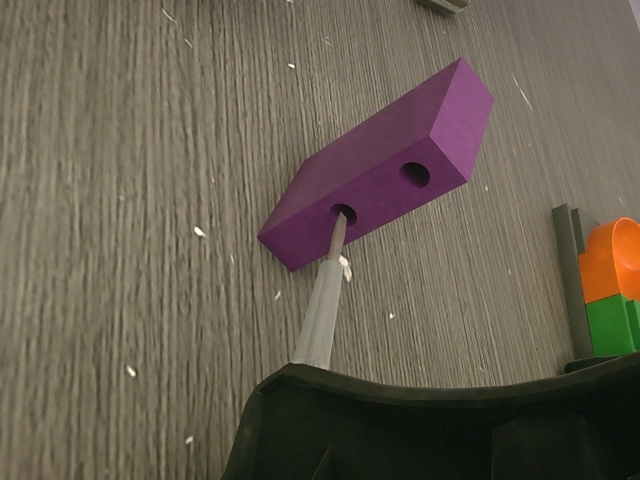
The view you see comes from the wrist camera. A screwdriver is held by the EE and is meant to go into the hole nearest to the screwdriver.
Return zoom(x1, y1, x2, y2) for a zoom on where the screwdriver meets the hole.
zoom(270, 180, 390, 300)
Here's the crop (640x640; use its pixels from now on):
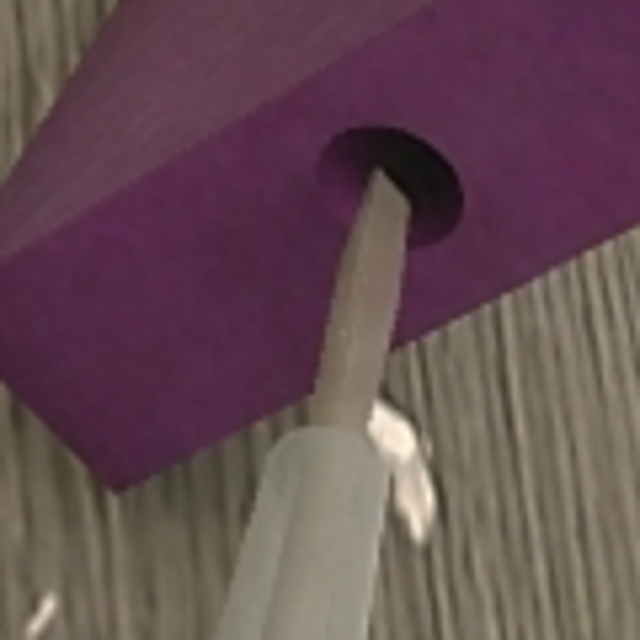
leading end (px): (390, 188)
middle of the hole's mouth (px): (389, 188)
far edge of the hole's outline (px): (364, 238)
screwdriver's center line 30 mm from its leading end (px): (308, 562)
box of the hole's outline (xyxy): [316, 125, 464, 249]
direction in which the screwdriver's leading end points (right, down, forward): [0.16, -0.63, 0.76]
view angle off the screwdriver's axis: 38°
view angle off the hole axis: 42°
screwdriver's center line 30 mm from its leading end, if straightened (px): (204, 558)
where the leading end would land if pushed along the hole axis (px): (402, 164)

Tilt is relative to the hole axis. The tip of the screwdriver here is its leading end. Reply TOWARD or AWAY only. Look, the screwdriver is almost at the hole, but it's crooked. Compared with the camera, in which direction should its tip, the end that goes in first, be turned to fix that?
TOWARD

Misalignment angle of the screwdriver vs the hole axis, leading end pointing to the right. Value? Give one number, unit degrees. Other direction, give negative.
-9

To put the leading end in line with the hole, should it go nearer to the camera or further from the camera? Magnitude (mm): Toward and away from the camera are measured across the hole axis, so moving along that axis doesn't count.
further, 2.0 mm
